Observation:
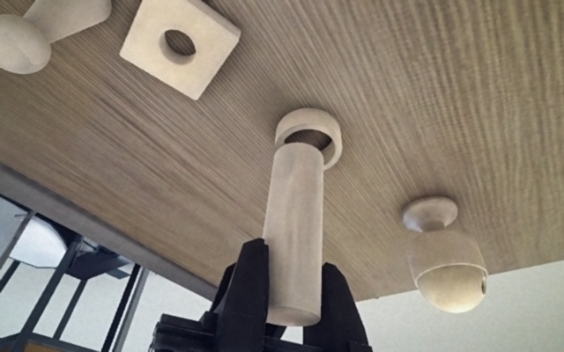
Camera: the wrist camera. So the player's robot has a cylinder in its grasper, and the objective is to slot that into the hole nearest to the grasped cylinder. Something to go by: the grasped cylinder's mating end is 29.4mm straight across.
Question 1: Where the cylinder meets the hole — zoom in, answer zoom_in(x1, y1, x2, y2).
zoom_in(190, 52, 490, 352)
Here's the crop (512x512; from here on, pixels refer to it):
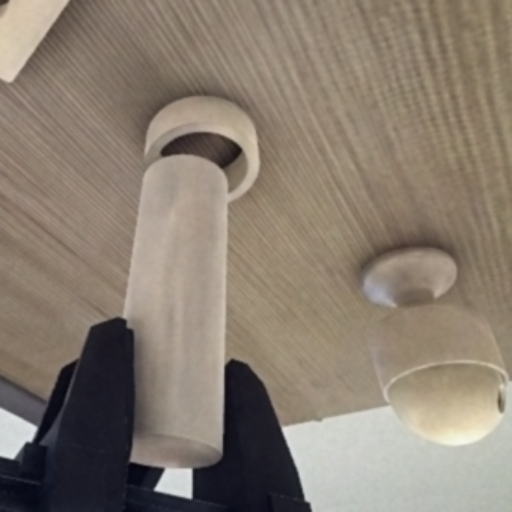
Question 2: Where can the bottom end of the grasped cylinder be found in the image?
(185, 182)
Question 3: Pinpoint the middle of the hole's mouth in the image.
(201, 168)
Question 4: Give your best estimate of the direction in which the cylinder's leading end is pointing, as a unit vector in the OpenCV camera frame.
[0.09, -0.78, 0.61]
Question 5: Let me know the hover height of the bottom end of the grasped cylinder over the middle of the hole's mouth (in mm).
6.7 mm
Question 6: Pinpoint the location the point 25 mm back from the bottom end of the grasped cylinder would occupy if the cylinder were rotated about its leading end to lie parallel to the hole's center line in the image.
(184, 236)
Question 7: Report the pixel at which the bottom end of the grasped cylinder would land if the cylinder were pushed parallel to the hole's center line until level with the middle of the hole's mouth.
(185, 169)
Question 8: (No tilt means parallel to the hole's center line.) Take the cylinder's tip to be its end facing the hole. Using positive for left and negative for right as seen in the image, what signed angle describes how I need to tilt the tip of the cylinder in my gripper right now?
3°
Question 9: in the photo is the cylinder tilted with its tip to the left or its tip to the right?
right
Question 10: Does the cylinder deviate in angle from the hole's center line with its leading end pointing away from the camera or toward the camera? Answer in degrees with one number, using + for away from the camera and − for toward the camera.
-5
